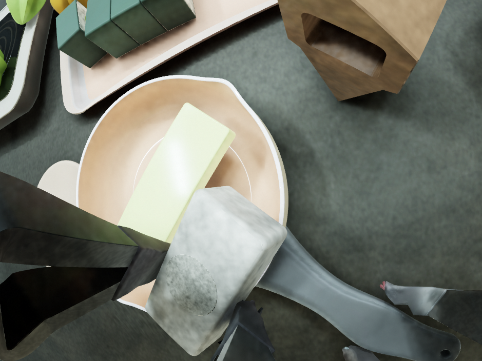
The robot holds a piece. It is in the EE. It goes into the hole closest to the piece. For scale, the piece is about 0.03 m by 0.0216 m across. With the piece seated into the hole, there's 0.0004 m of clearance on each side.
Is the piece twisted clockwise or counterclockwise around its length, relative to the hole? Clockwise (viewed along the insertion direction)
Counterclockwise
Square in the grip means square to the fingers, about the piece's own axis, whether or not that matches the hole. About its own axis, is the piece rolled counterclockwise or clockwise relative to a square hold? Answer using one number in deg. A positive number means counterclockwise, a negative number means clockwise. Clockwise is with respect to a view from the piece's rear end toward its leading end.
7.5
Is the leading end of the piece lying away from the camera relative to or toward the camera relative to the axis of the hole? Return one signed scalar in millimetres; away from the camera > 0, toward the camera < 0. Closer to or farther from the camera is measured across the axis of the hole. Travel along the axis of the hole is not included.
4.5
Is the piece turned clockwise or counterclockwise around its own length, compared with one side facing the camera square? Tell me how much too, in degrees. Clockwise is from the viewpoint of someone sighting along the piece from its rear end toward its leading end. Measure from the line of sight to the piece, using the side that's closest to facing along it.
Counterclockwise, 21.1°
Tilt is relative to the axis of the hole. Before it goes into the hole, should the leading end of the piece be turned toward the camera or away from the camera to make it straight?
away
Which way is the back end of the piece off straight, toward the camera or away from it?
Away from the camera, by 12.3°.
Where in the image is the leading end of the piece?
(245, 209)
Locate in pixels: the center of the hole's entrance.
(341, 46)
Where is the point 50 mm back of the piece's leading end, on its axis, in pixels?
(191, 305)
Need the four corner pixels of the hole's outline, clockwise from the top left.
(300, 9), (388, 51), (377, 79), (305, 43)
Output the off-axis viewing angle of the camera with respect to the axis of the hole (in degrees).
63.5°
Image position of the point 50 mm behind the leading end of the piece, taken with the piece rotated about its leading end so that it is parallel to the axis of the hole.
(179, 318)
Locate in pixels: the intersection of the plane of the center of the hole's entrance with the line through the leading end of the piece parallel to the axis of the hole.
(341, 52)
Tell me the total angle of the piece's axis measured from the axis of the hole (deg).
12.4°
